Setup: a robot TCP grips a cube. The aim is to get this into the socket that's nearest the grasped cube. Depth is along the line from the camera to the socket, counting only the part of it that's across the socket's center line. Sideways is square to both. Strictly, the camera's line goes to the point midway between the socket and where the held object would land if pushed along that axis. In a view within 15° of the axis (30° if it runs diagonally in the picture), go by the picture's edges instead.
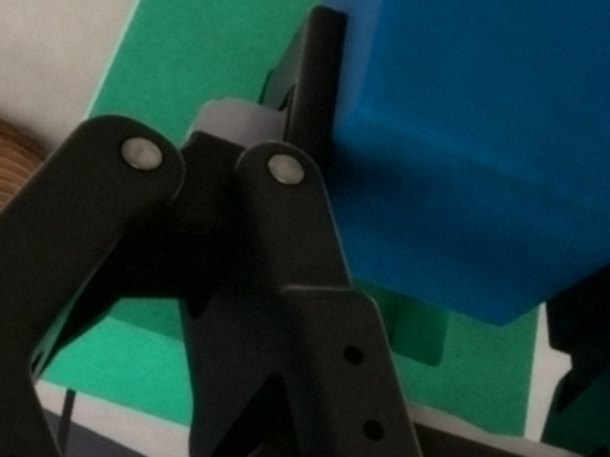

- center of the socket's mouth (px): [351, 212]
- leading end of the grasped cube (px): [402, 167]
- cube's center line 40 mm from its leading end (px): [508, 66]
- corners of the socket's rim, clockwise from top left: [269, 66], [476, 156], [439, 369], [198, 281]
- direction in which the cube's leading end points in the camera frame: [-0.46, 0.47, 0.76]
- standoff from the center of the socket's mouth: 32.3 mm
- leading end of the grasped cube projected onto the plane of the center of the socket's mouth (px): [335, 229]
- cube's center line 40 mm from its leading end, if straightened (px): [511, 65]
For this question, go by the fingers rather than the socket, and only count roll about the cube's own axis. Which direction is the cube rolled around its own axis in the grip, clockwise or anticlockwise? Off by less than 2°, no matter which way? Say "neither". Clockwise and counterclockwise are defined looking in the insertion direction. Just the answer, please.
neither
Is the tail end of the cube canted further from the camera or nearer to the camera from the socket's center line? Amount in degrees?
nearer, 1°
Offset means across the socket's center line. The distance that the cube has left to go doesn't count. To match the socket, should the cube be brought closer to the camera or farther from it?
Farther
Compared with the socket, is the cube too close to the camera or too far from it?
Too close
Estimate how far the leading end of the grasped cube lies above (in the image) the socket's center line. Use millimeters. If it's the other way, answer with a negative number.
-0.3
